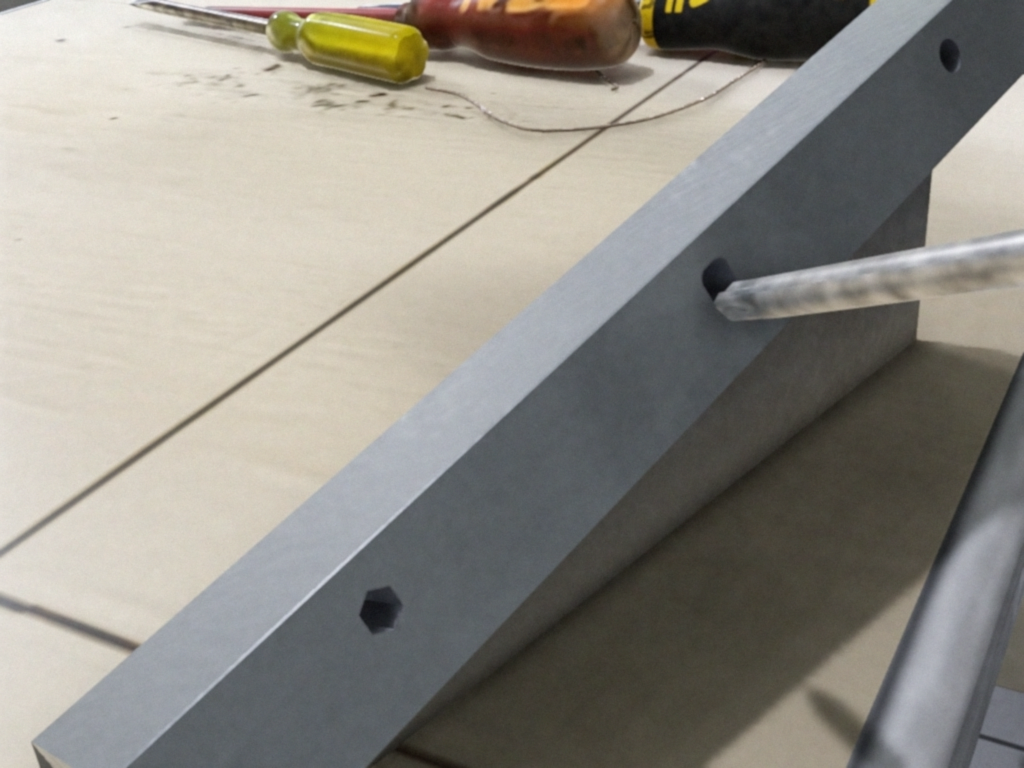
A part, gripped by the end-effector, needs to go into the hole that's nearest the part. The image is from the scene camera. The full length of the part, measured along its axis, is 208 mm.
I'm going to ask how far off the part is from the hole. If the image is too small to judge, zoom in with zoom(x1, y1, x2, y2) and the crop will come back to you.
zoom(650, 210, 870, 430)
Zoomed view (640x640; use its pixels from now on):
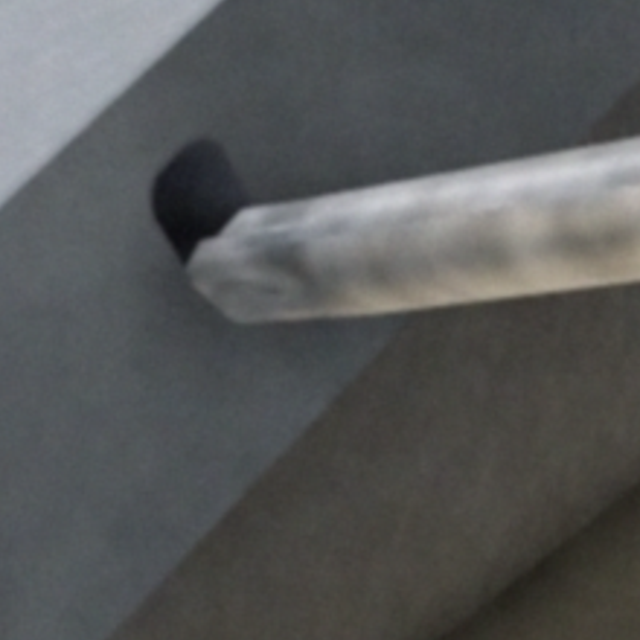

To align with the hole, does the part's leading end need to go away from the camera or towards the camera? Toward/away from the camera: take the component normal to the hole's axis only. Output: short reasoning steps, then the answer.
Leading end at (197, 272), hole at (202, 205)
Gap along the axis ≈ 2.7 mm
Pushed straight in, it lands at (158, 279)
Its miss has a component of 55.8 px towards the camera
Scale that way ≈ 14.46 px/mm
Offset = 55.8 / 14.46 = 3.9 mm
Answer: away

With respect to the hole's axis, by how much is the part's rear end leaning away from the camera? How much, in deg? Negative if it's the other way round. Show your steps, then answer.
If it were straight, the part would be seen about 44° from end-on
It's seen about 29° from end-on
Its rear end leans 44 - 29 = 15° towards the camera, so its leading end points away from the camera
Answer: -15

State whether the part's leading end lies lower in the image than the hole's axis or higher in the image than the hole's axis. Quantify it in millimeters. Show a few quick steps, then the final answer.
Leading end at (197, 272), hole at (202, 205)
Gap along the axis ≈ 2.7 mm
Pushed straight in, it lands at (158, 279)
Its miss has a component of 65.1 px down in the image
Scale that way ≈ 19.94 px/mm
Offset = 65.1 / 19.94 = 3.3 mm
Answer: lower, 3.3 mm

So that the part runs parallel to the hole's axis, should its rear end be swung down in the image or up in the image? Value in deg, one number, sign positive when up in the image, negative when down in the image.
0

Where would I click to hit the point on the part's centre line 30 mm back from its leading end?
(549, 218)

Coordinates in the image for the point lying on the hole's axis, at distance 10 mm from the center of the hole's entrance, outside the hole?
(347, 177)

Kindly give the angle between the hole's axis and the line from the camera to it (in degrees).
45°
